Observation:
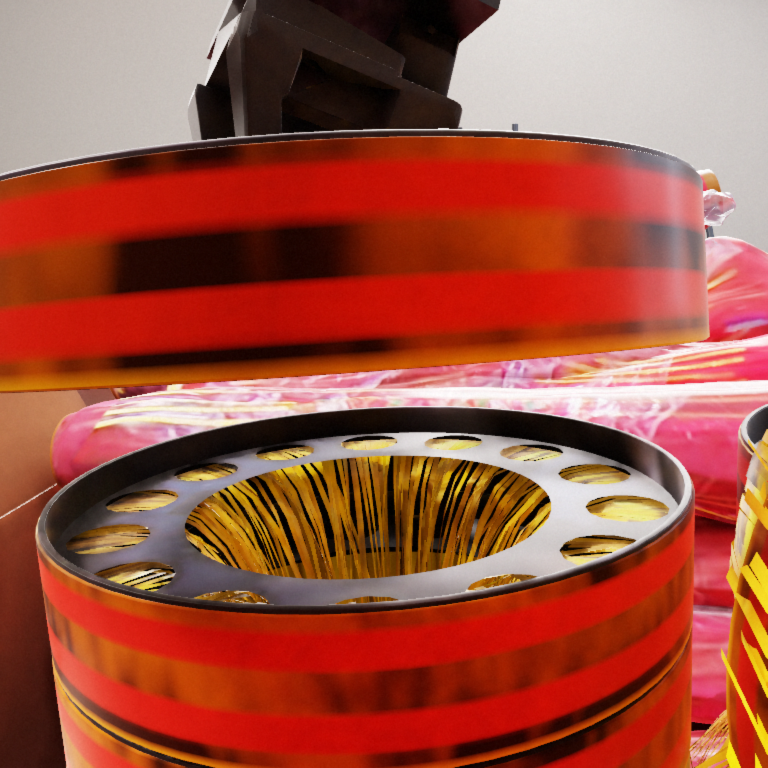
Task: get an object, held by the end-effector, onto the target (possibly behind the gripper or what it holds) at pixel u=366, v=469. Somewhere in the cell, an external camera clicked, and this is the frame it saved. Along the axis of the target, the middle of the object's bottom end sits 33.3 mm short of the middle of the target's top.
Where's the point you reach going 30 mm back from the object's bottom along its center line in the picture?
[322, 233]
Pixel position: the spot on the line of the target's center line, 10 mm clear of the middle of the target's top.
[364, 433]
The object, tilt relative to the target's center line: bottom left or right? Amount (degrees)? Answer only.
right, 0.3°
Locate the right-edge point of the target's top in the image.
[665, 448]
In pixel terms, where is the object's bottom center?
[331, 361]
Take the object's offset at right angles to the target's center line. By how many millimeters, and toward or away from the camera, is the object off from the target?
21.0 mm toward the camera.
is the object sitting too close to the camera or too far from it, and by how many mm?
too close to the camera, 21.0 mm
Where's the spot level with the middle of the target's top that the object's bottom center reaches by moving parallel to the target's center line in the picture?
[341, 495]
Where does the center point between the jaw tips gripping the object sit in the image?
[262, 323]
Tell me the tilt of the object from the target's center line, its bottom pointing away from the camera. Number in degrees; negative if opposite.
-7.1
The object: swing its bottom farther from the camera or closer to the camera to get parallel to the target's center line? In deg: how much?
farther, 7.1°
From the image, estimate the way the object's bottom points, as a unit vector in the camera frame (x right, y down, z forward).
[0.07, 1.00, 0.06]
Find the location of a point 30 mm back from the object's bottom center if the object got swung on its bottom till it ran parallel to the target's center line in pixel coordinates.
[323, 232]
